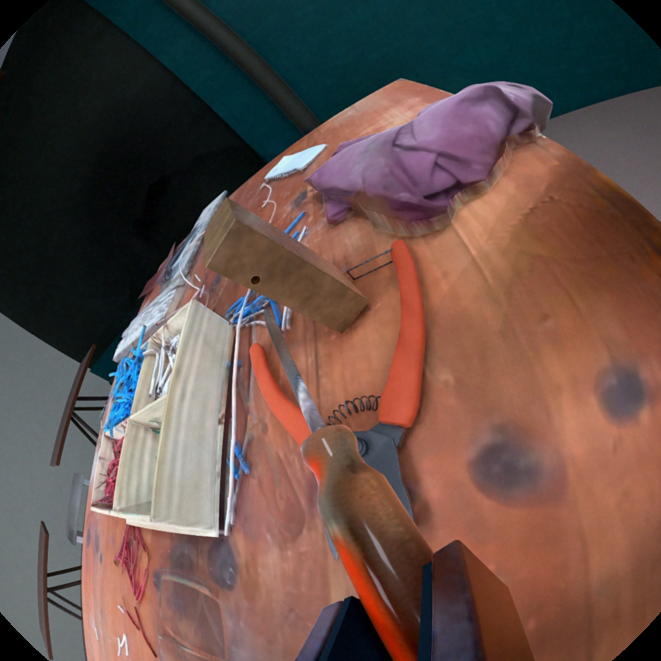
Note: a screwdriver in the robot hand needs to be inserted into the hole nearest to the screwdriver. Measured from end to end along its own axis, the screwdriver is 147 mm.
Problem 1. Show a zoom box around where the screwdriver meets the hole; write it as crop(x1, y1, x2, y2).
crop(220, 260, 330, 370)
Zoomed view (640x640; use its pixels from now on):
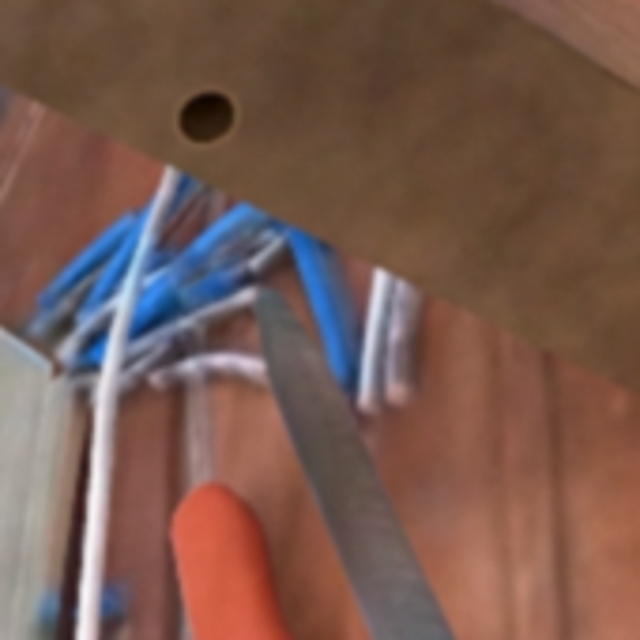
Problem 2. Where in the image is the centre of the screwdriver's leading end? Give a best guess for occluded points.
[269, 303]
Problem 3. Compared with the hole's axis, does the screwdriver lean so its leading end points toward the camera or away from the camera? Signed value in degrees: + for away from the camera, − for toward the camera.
0.7
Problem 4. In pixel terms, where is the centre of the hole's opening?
[206, 117]
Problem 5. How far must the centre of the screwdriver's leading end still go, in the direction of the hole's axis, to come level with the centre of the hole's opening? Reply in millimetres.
34.2 mm
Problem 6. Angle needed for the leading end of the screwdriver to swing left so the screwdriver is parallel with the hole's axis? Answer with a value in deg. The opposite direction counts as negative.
-0.7
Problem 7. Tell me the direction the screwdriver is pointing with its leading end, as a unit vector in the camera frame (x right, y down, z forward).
[-0.39, -0.55, 0.74]
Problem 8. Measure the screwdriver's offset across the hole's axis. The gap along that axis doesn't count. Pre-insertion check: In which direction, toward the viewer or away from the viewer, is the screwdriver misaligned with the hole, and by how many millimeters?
Toward the viewer, 1.7 mm
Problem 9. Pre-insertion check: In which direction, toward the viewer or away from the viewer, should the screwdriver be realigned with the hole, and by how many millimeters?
Away from the viewer, 1.7 mm
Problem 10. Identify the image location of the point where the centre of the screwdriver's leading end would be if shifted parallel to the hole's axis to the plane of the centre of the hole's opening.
[191, 105]
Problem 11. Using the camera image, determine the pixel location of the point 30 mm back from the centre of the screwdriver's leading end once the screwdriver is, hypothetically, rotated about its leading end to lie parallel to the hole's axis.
[377, 563]
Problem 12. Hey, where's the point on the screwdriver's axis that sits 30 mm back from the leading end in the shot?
[381, 557]
